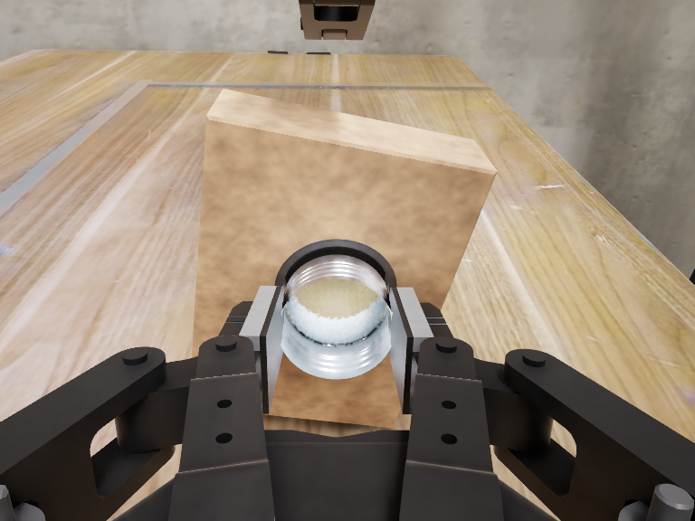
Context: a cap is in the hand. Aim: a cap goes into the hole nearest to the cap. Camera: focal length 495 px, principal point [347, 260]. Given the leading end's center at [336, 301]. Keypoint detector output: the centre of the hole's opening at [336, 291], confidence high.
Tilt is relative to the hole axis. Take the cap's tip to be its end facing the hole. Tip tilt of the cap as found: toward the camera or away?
As found, the tip is tilted 9° away from the camera.

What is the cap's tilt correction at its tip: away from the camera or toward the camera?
The tip needs 9° toward the camera.

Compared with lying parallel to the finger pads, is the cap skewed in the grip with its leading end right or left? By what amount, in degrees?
0 degrees

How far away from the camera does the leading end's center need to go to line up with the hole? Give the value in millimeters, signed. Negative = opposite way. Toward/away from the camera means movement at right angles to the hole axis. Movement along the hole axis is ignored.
-0.1
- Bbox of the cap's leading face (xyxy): [283, 253, 388, 345]
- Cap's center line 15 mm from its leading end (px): [336, 325]
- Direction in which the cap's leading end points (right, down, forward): [-0.02, -0.41, 0.91]
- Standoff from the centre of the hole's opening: 5.5 mm
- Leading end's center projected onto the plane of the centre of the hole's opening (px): [335, 291]
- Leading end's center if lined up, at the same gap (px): [336, 301]
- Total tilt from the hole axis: 9 degrees
